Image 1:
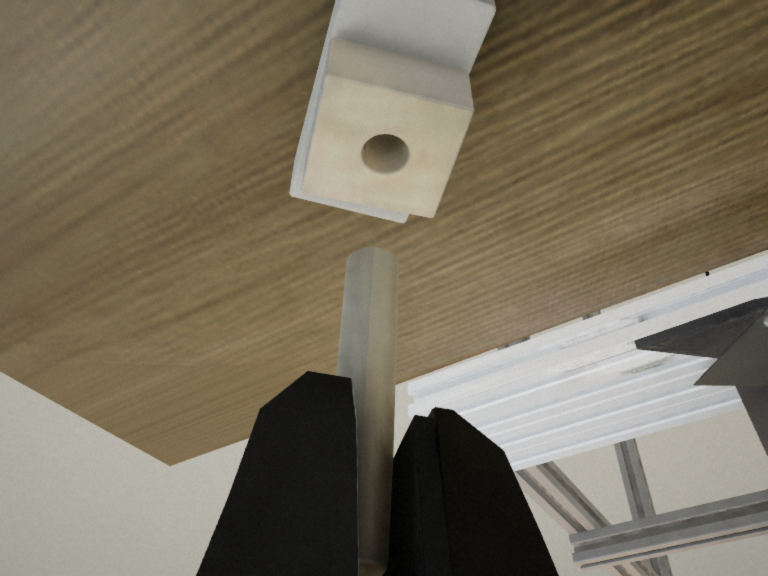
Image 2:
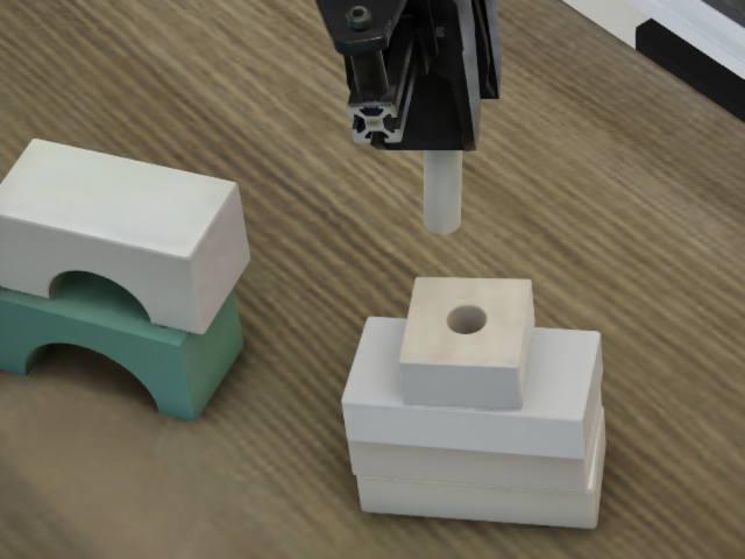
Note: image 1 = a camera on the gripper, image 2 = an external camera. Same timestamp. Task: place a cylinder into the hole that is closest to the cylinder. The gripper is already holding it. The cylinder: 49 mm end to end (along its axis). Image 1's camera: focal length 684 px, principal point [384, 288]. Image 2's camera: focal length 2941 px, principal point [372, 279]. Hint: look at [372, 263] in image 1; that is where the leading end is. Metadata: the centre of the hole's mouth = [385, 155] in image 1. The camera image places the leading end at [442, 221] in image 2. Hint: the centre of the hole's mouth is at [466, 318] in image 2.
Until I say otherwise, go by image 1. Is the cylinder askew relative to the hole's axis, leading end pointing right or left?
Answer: right
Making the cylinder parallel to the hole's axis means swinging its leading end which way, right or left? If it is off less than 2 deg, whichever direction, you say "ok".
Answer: ok
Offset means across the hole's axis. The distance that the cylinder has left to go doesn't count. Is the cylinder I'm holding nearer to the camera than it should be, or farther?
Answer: It's nearer than it should be.
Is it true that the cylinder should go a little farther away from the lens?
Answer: Yes
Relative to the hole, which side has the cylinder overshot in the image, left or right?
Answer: Left
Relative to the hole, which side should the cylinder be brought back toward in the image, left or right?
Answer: Right
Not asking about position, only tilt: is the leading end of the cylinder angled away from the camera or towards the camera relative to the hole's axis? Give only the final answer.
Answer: towards
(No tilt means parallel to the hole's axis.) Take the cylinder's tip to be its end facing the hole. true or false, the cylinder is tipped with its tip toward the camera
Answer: true
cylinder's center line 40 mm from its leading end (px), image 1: [358, 498]
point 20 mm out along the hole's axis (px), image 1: [384, 220]
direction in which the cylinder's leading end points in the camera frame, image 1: [0.04, -0.79, 0.61]
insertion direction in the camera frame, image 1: [0.01, -0.73, 0.68]
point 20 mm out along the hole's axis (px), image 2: [460, 259]
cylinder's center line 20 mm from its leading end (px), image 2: [443, 159]
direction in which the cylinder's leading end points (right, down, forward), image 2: [0.01, 0.70, 0.71]
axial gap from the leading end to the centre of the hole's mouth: 34.9 mm
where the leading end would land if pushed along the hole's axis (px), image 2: [453, 326]
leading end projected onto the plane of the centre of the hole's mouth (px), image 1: [376, 140]
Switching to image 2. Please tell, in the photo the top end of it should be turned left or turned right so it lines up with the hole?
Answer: left
